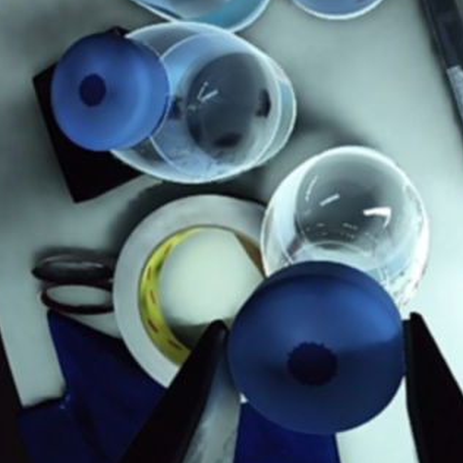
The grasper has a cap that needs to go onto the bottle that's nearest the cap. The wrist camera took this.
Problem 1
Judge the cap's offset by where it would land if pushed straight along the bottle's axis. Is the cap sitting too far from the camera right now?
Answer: No
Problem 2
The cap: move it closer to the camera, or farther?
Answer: Farther
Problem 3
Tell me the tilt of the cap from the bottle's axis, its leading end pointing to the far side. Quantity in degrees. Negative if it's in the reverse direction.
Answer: 0
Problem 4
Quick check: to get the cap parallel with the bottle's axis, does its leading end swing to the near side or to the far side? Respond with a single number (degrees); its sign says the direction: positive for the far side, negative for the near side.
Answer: 0
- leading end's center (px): (321, 336)
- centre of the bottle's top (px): (333, 282)
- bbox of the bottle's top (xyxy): [275, 224, 392, 336]
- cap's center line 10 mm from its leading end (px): (315, 358)
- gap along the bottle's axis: 41.0 mm
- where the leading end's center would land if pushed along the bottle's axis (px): (336, 277)
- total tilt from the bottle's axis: 1°
